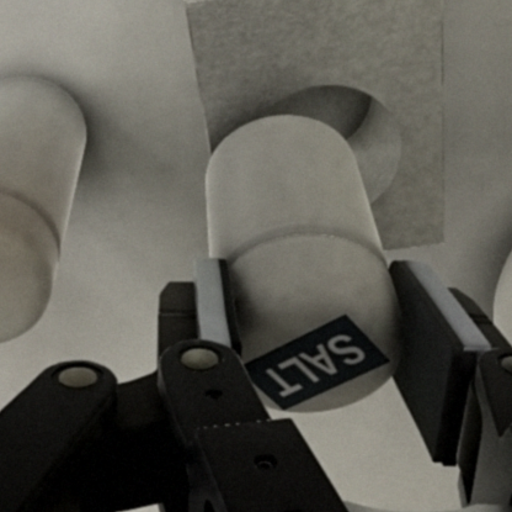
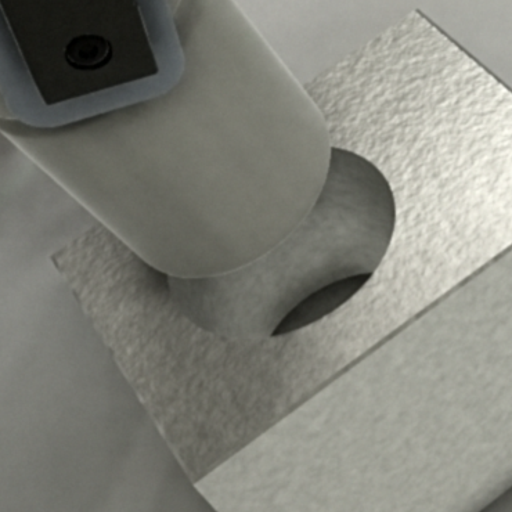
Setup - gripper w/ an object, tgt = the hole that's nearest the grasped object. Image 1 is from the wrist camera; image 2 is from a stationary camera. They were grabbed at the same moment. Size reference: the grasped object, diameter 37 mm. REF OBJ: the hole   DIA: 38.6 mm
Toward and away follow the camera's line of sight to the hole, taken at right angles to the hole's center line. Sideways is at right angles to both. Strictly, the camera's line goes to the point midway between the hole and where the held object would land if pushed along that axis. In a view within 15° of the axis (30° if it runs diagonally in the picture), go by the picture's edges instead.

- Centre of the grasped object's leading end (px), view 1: (279, 172)
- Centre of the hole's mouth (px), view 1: (323, 156)
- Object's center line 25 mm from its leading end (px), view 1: (291, 240)
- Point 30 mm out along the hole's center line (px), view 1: (342, 220)
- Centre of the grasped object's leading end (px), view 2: (235, 186)
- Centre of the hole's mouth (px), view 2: (280, 237)
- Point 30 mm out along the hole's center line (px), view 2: (201, 110)
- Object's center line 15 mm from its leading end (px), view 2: (184, 132)
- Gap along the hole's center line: 4.1 mm
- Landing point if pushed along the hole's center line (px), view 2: (245, 202)
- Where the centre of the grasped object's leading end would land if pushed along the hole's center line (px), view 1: (278, 165)

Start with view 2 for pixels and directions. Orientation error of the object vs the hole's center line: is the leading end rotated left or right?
Right

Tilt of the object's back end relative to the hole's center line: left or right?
Left

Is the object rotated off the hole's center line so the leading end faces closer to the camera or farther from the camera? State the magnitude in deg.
0°

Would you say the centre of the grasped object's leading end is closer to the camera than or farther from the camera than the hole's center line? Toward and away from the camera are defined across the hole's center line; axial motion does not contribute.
Farther
